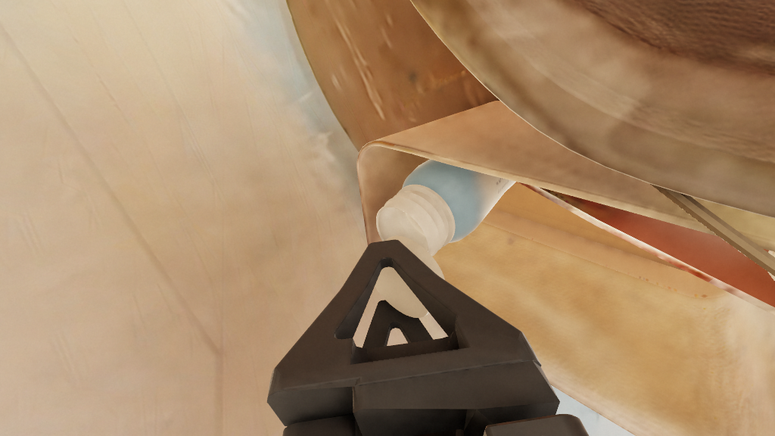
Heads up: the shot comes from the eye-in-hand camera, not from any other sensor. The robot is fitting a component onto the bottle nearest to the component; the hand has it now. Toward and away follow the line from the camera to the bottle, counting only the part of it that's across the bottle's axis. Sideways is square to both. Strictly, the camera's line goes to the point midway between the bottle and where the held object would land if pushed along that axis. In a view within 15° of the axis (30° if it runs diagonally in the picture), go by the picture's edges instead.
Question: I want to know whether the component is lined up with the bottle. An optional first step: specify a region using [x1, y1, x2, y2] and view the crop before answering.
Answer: [330, 130, 520, 320]
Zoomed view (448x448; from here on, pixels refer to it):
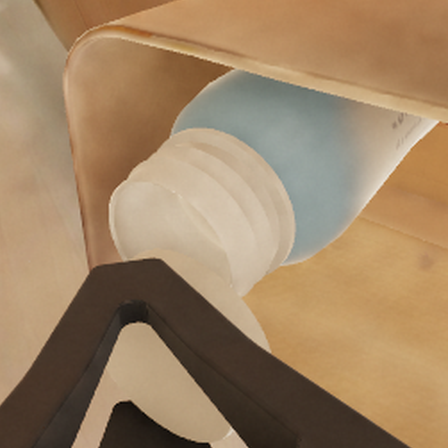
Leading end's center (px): (194,327)
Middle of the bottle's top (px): (167,249)
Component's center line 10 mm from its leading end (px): (165,355)
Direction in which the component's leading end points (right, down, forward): [0.66, -0.49, 0.57]
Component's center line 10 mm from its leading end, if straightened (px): (166,355)
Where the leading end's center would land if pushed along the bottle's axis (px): (200,321)
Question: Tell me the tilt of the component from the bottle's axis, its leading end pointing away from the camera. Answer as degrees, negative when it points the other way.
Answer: -2
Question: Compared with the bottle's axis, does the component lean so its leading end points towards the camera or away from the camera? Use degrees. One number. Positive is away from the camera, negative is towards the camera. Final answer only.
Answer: -2
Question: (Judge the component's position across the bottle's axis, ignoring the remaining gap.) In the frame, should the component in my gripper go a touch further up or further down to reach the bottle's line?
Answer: up
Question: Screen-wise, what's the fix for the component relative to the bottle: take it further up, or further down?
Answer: Take it further up on the screen.
